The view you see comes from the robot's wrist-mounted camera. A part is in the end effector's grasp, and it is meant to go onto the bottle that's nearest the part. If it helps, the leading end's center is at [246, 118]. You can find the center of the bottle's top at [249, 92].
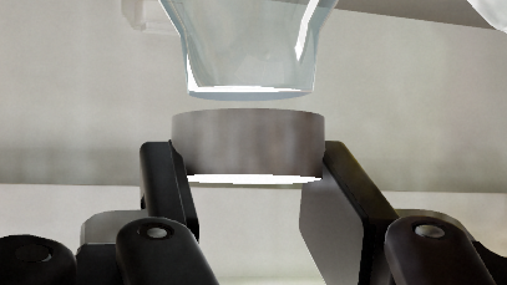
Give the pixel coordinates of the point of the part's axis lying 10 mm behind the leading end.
[246, 169]
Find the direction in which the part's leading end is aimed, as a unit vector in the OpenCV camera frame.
[0.02, -0.99, 0.12]
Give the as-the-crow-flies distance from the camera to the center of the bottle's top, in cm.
17.1 cm
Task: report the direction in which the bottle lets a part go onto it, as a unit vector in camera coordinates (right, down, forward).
[0.01, -0.99, 0.11]
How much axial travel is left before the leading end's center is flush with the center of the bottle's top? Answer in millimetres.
5.8 mm
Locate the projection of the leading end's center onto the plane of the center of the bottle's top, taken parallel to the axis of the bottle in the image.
[246, 89]
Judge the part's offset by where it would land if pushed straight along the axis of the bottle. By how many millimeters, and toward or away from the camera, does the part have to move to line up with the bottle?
3.9 mm away from the camera.
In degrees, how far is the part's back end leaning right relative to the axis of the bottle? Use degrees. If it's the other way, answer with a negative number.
-1
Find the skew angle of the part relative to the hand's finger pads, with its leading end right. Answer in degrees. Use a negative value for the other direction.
1
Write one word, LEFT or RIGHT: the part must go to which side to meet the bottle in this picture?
RIGHT
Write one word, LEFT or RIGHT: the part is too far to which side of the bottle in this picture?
LEFT
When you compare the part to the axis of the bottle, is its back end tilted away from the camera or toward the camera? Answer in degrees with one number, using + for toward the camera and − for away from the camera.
0
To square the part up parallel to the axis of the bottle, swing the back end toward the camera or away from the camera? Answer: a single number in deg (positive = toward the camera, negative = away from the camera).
0
